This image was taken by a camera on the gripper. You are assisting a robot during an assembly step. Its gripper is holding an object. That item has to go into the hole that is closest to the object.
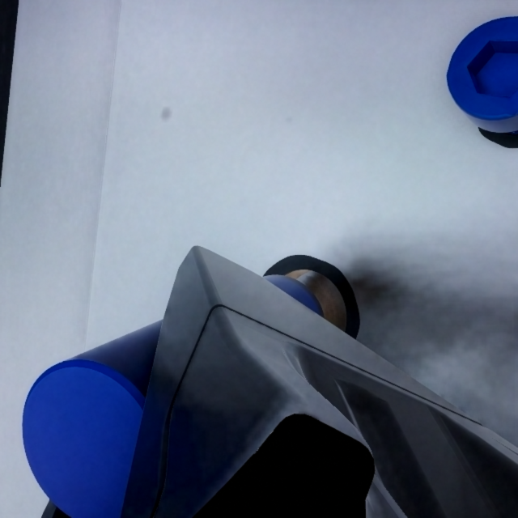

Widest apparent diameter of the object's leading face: 96 px
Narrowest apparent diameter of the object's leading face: 87 px
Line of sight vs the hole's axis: 27 deg
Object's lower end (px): [279, 321]
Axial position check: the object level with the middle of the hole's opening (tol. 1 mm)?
No
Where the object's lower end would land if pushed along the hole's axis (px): [303, 318]
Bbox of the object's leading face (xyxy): [236, 274, 326, 367]
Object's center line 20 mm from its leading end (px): [228, 354]
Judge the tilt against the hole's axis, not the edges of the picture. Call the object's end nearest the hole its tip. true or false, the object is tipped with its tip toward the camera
false
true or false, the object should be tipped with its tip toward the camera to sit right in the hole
true
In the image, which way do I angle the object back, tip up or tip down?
Tip down
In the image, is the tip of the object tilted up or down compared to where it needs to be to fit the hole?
up
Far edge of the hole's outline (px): [262, 322]
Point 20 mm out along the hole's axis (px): [244, 324]
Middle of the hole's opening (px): [302, 316]
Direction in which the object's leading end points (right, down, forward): [0.38, -0.13, 0.91]
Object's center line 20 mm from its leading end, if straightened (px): [210, 331]
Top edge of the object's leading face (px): [269, 274]
